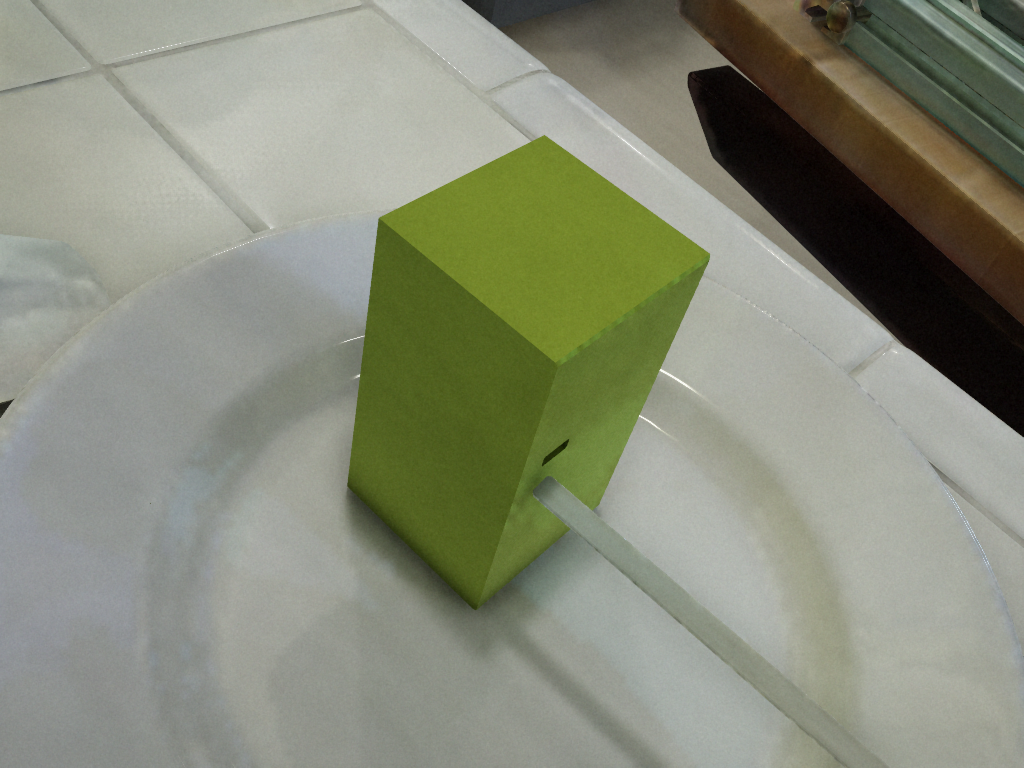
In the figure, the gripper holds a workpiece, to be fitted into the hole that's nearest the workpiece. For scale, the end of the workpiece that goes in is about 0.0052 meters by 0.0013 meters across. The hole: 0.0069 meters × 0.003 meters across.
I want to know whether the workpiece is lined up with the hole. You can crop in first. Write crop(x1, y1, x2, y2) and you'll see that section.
crop(480, 410, 670, 600)
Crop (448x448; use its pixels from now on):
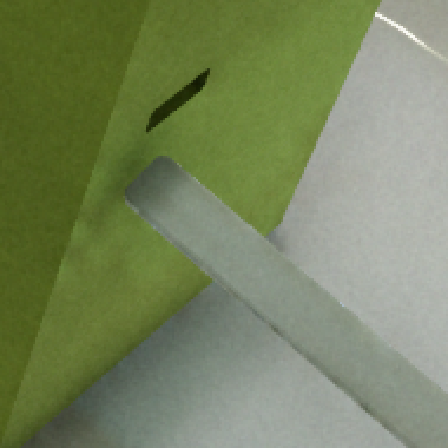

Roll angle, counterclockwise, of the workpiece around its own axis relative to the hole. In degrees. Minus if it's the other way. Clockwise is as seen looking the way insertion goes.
19

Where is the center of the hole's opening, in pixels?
[178, 100]

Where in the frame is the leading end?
[141, 175]

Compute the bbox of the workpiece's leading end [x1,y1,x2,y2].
[119, 150, 163, 200]

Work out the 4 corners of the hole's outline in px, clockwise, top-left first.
[152, 112], [212, 65], [203, 88], [143, 135]

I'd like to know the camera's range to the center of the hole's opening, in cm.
18.0 cm

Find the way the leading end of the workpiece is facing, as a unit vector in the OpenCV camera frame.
[-0.72, -0.61, 0.33]

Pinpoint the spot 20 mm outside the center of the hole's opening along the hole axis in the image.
[381, 275]

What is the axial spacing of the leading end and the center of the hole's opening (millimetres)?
1 mm

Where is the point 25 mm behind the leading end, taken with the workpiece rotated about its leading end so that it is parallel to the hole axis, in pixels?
[395, 398]

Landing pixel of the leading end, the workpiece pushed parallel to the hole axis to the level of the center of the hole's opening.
[129, 164]
